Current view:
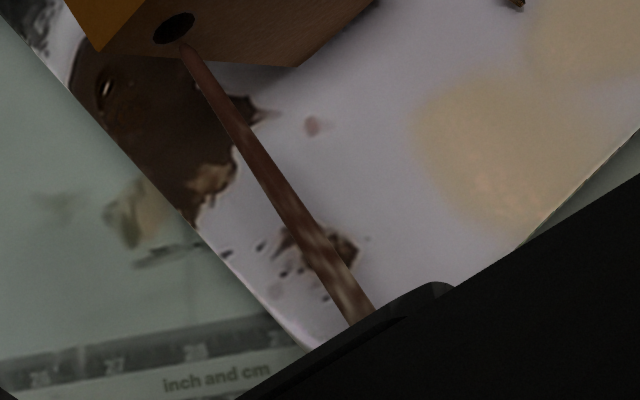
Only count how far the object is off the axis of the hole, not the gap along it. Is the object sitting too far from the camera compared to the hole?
Yes

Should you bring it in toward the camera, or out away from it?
In toward the camera

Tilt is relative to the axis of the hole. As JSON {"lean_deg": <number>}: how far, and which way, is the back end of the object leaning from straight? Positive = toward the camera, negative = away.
{"lean_deg": -4}

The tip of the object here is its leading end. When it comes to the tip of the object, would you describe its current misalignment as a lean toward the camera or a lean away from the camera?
Toward
